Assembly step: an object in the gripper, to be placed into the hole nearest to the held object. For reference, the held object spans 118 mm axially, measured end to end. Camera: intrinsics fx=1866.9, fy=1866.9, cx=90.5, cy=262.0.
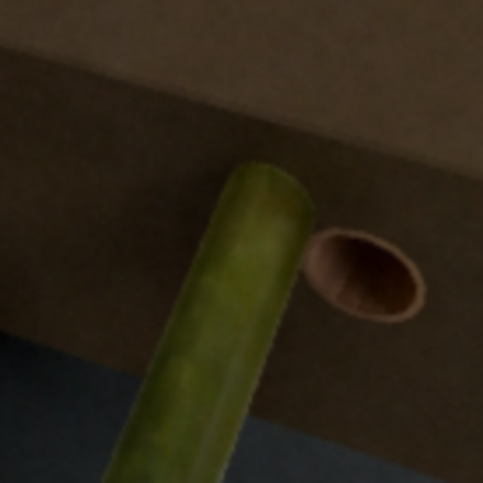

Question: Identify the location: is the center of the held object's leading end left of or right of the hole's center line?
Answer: left

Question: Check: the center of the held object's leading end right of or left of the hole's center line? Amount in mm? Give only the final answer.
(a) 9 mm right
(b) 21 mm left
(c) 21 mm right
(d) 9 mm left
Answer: d

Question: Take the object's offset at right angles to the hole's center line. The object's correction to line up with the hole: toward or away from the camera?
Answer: Away

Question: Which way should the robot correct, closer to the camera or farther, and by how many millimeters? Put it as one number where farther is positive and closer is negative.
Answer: +4 mm

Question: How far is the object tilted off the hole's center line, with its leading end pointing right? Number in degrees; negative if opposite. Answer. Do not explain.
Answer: -5
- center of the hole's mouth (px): (362, 276)
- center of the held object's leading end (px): (274, 194)
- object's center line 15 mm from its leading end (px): (210, 338)
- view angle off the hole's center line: 51°
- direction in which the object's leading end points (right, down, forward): [0.36, -0.69, 0.63]
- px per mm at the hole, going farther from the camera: 8.3

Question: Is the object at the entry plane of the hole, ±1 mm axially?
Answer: yes
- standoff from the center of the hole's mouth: 1 mm
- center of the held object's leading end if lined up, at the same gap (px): (359, 281)
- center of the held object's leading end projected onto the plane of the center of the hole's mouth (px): (277, 190)
